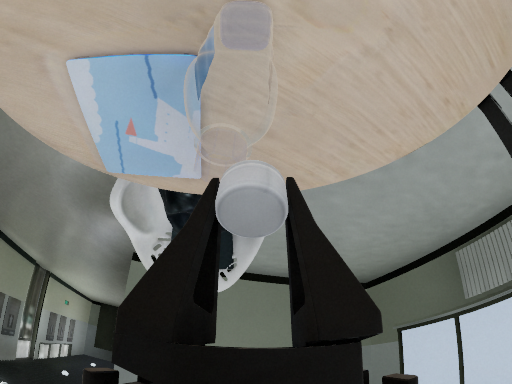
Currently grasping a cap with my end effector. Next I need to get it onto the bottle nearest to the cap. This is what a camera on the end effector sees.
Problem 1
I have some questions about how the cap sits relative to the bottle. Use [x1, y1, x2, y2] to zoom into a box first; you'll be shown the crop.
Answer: [100, 60, 300, 260]
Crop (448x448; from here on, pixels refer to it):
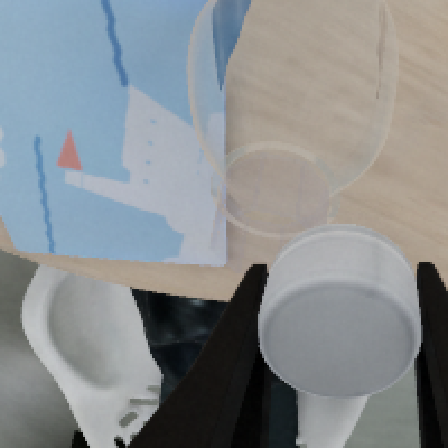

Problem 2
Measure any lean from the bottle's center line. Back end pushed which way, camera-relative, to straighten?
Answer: Away from the camera.

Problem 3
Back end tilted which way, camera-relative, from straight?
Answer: Toward the camera.

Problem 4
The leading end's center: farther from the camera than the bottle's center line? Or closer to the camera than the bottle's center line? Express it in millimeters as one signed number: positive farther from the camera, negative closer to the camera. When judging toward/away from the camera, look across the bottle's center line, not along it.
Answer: 0.9

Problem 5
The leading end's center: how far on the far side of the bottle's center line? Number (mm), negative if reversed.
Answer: 0.9

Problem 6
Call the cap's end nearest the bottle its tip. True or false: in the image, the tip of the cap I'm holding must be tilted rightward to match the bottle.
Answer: False

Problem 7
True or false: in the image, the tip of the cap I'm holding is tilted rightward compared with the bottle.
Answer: True
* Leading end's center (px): (342, 282)
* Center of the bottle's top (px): (265, 246)
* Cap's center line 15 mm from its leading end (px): (339, 324)
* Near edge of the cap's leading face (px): (352, 220)
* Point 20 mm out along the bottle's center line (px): (254, 321)
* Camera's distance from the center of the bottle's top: 13.5 cm
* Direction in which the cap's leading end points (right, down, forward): [0.02, -0.59, 0.81]
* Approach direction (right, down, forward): [0.03, -0.83, 0.56]
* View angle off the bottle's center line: 52°
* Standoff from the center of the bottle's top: 7.2 mm
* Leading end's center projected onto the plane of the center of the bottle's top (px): (343, 256)
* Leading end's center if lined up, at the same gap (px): (262, 271)
